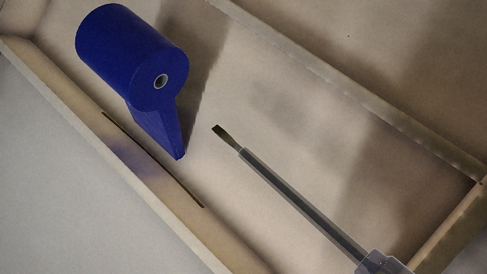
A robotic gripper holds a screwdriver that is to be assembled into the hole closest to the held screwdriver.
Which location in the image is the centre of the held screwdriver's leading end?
(214, 126)
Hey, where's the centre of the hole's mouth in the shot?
(160, 81)
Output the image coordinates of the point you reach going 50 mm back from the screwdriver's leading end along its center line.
(321, 222)
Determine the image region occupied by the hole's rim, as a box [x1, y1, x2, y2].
[155, 75, 166, 87]
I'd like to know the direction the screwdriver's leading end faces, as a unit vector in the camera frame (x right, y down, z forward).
[-0.69, -0.60, 0.42]
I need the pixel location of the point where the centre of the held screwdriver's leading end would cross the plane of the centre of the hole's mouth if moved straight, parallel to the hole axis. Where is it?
(169, 88)
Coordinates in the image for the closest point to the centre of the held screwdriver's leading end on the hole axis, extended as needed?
(207, 120)
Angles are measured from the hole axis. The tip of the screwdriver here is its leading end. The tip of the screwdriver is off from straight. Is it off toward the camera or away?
away
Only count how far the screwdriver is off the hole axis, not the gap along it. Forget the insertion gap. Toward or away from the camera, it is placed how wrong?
Too far away from the camera
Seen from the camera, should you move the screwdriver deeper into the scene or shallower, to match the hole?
Shallower
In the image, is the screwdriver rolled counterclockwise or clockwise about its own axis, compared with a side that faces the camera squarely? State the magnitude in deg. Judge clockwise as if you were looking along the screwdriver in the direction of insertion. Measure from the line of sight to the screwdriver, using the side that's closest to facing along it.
Unclear from this view: probably between 47° clockwise and 16° clockwise. A closer look or another angle would help.
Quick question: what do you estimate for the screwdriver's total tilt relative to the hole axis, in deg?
2°
